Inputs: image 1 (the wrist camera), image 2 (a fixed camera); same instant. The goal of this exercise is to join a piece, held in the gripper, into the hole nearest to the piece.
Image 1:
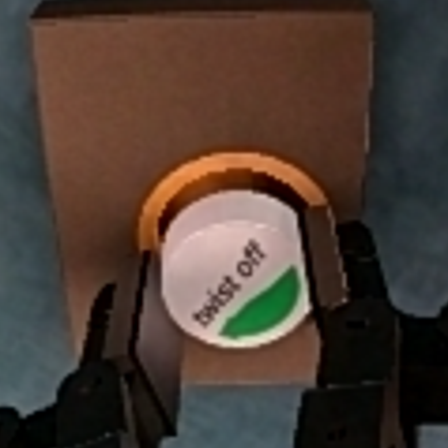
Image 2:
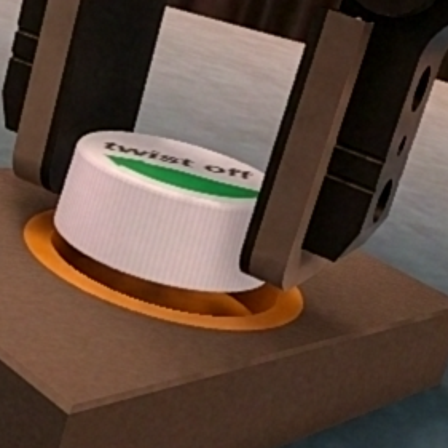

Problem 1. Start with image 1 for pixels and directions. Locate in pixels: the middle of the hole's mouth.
(236, 240)
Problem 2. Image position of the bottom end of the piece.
(237, 256)
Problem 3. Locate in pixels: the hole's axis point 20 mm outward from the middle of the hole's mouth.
(238, 293)
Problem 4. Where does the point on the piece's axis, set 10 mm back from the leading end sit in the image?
(238, 282)
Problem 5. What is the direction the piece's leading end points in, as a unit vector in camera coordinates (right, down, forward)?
[-0.03, -0.56, 0.83]
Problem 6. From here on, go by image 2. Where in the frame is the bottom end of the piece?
(164, 243)
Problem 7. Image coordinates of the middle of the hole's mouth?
(166, 261)
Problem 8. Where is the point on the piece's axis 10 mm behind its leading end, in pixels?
(181, 181)
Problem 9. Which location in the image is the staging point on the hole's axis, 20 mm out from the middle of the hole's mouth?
(203, 137)
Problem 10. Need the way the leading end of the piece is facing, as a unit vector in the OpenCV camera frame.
[-0.28, 0.93, 0.22]
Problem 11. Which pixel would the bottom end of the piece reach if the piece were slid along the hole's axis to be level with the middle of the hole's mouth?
(158, 263)
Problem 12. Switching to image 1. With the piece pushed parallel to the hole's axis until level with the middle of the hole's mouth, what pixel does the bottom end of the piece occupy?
(237, 248)
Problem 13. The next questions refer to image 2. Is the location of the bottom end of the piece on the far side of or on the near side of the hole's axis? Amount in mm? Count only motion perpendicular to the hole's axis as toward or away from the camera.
1.7 mm to the near side
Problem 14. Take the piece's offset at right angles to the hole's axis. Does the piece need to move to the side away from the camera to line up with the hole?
Yes
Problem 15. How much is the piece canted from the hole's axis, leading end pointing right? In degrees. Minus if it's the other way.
1
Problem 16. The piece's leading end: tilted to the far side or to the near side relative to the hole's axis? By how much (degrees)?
0°
